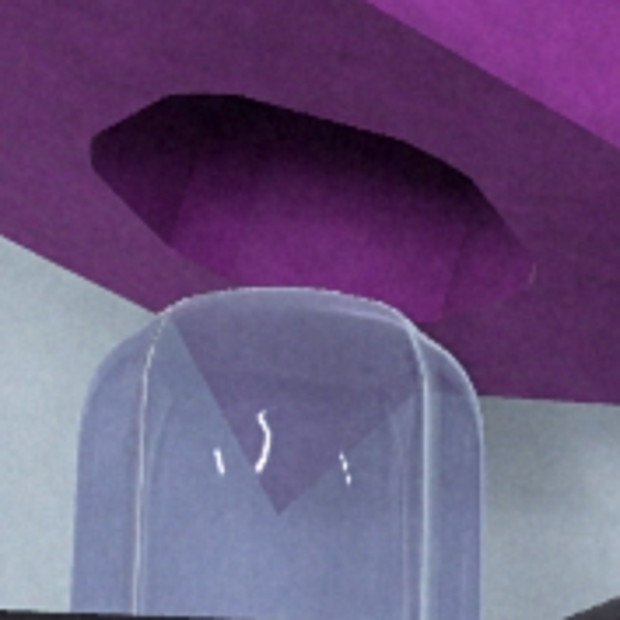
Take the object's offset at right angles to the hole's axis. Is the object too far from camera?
Yes
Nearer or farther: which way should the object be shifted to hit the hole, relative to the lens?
Nearer
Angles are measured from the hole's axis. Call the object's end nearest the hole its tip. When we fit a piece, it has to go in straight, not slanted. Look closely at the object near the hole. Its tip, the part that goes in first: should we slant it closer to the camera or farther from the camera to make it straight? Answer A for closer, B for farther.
A
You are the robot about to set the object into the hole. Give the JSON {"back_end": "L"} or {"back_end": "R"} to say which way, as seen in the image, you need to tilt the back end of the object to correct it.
{"back_end": "L"}
